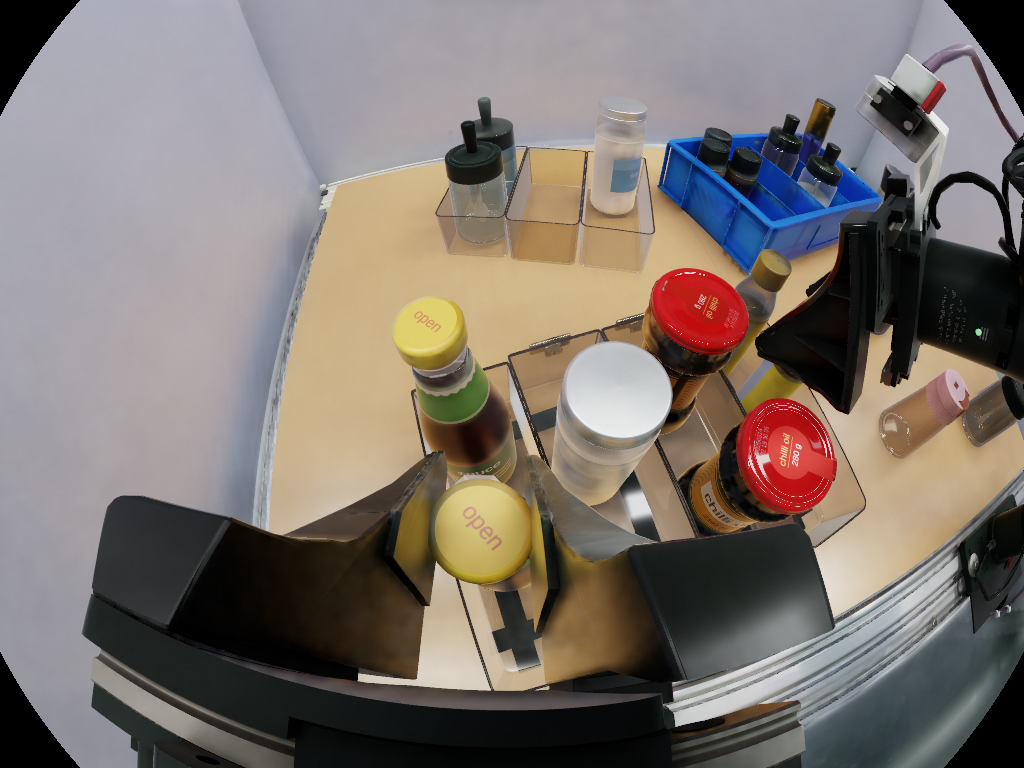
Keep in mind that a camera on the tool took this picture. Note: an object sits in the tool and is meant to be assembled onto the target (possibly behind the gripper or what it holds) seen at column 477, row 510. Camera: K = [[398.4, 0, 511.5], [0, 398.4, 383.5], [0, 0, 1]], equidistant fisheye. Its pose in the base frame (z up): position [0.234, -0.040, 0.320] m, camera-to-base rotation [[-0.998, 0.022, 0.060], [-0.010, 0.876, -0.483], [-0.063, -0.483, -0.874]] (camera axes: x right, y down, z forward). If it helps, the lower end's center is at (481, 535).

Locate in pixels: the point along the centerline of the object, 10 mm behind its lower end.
(480, 530)
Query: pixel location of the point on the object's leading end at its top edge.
(483, 487)
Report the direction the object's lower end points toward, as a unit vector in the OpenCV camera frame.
[-0.03, 0.49, 0.87]
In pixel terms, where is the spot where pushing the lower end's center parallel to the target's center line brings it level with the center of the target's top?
(482, 535)
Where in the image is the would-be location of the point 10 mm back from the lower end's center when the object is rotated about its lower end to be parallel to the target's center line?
(477, 530)
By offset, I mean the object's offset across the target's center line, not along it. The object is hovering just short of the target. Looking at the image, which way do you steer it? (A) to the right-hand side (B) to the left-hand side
B
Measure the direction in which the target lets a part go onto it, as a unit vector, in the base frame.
[0.00, 0.00, -1.00]
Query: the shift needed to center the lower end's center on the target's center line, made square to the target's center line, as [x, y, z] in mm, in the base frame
[2.0, -8.7, 0.0]
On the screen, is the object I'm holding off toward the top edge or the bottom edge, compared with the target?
bottom
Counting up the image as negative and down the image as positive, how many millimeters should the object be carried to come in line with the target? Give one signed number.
-9 mm
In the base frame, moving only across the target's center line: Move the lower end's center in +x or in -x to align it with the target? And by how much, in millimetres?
2 mm +x
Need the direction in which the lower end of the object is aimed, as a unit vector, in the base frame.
[0.09, 0.01, -1.00]
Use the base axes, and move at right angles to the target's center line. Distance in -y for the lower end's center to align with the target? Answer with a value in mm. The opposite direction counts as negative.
9
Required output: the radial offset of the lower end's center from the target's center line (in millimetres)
9
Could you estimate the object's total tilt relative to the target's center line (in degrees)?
5.2
